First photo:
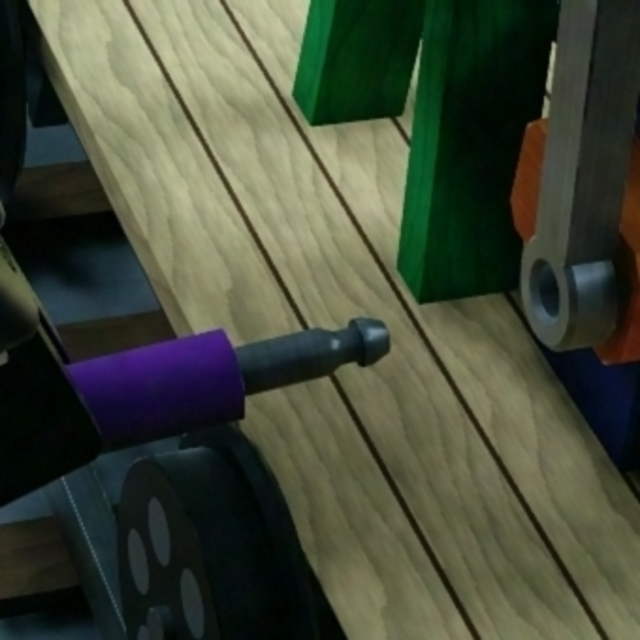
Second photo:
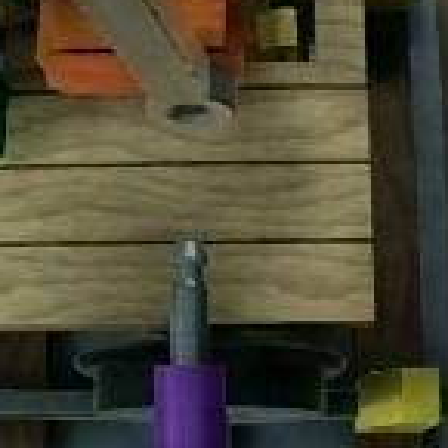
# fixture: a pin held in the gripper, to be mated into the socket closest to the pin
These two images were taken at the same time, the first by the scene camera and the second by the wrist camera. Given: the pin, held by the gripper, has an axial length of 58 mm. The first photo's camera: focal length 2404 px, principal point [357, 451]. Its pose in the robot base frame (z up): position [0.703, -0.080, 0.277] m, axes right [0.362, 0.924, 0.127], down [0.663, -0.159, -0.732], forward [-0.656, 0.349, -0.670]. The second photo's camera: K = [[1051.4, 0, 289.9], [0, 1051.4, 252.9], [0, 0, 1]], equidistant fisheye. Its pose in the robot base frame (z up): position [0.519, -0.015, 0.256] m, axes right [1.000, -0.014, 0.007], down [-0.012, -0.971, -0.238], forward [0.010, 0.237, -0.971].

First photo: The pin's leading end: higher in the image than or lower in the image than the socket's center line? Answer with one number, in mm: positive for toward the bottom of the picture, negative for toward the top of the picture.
2.2

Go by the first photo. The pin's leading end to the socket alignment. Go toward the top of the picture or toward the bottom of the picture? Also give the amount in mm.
2.2 mm up

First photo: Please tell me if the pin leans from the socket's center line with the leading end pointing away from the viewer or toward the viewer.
toward

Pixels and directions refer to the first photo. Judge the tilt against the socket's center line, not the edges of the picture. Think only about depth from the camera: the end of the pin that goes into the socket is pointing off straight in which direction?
Toward the camera

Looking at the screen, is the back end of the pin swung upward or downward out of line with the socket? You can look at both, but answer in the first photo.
downward

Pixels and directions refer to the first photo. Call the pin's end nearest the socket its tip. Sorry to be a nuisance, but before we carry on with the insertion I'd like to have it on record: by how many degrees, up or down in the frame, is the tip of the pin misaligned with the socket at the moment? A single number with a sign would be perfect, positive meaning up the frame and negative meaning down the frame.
+4.0°

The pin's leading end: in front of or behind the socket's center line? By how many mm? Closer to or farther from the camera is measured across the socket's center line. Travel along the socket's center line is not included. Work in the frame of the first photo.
2.2 mm behind
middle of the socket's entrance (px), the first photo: [544, 291]
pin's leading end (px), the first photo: [384, 336]
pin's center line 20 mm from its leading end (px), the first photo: [228, 374]
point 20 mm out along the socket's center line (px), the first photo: [395, 316]
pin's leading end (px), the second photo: [189, 242]
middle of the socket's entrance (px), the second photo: [190, 113]
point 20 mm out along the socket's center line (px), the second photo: [188, 232]
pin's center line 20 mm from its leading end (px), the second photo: [190, 367]
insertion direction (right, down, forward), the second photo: [-0.01, -0.97, 0.22]
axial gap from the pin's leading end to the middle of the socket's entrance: 20.9 mm
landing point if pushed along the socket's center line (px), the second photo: [191, 119]
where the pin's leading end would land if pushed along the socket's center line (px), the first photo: [540, 310]
